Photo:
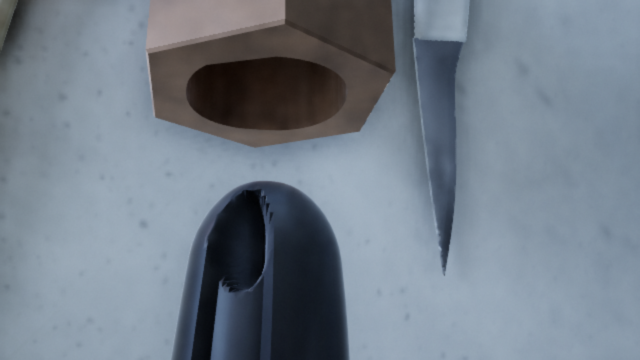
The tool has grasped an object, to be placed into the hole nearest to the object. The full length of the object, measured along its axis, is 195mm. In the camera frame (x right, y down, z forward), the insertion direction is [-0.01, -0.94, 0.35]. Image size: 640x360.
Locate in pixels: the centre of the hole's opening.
[266, 97]
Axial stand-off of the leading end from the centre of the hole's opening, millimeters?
21.9 mm
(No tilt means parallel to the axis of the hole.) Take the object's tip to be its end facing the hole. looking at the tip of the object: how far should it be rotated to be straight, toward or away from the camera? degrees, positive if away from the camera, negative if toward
+2°
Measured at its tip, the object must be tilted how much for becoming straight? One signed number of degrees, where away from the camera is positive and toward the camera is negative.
+2°
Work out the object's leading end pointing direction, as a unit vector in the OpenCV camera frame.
[0.01, -0.95, 0.32]
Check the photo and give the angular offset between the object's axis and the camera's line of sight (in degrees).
72 degrees
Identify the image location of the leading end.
[267, 184]
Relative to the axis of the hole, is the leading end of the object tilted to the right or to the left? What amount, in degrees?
Right, 1 degree
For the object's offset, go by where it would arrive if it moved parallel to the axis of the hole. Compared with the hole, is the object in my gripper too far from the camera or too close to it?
It's too close to the camera.
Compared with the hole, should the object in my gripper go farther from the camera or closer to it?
It should go farther from the camera.
